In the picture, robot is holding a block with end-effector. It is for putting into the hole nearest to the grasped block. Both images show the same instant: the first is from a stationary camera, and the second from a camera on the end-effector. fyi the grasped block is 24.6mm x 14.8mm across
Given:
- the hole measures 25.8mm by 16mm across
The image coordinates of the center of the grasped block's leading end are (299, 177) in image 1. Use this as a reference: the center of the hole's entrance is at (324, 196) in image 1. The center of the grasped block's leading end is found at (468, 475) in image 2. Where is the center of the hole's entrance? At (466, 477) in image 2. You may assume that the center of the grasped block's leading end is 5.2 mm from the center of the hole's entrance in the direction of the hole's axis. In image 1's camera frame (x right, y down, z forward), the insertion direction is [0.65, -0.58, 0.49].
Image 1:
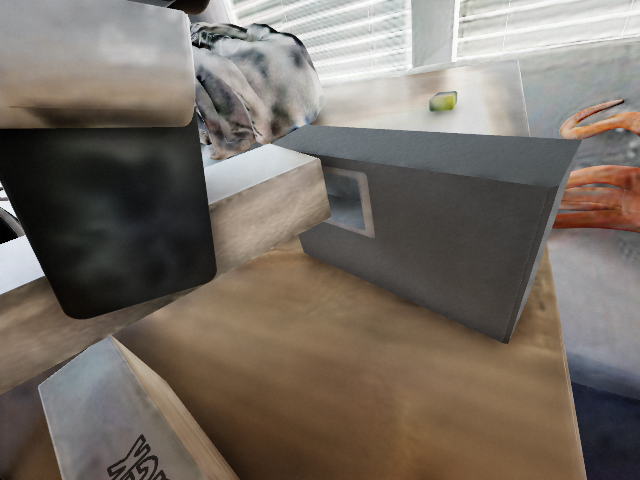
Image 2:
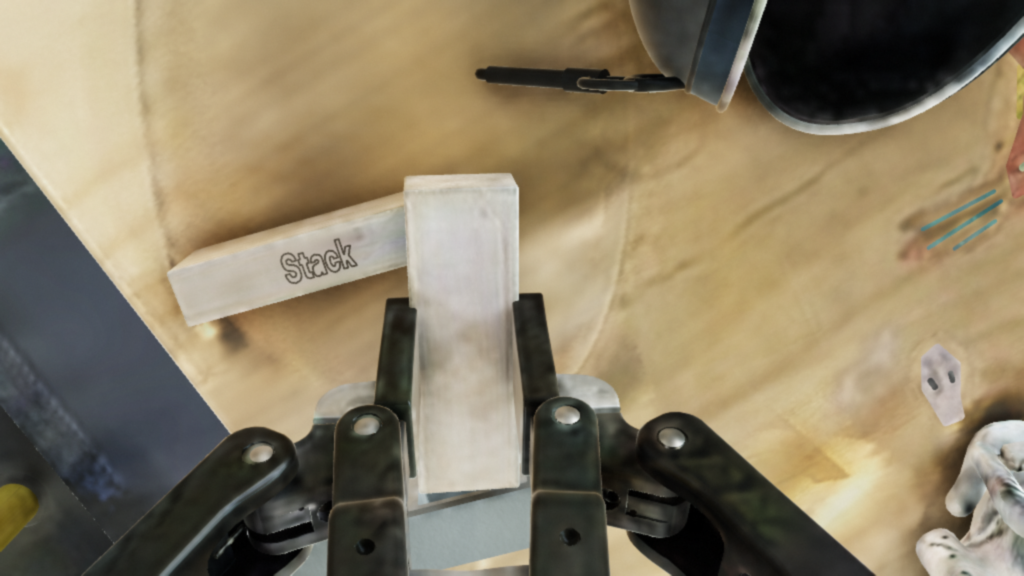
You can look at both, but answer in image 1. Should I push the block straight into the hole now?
No. Swing the block's tail end 10.1° toward the bottom of the picture and 8.4° to the near side, pivoting on its leading end. Shift the block 7.9 mm toward the bottom of the picture and 3.4 mm to the far side. Then guide it straight in.
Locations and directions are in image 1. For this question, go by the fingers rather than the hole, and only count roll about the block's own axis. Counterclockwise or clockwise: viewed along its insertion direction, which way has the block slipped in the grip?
It has slipped counterclockwise in the grip.
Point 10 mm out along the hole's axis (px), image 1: (299, 215)
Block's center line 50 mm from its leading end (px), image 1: (80, 275)
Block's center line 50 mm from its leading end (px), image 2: (462, 288)
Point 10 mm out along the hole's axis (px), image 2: (456, 444)
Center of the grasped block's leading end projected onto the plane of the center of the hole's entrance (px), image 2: (473, 492)
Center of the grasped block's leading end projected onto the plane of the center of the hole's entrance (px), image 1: (313, 168)
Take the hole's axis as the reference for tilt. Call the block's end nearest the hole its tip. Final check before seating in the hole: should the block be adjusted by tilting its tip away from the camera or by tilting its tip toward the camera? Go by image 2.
It should be adjusted by tilting its tip 5.2° toward the camera.
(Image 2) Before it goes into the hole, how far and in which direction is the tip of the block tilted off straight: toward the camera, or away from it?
5.2° away from the camera
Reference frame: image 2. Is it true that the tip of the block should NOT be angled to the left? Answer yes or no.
yes
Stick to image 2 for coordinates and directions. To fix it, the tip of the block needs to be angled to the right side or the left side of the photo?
It needs to be angled to the right side.
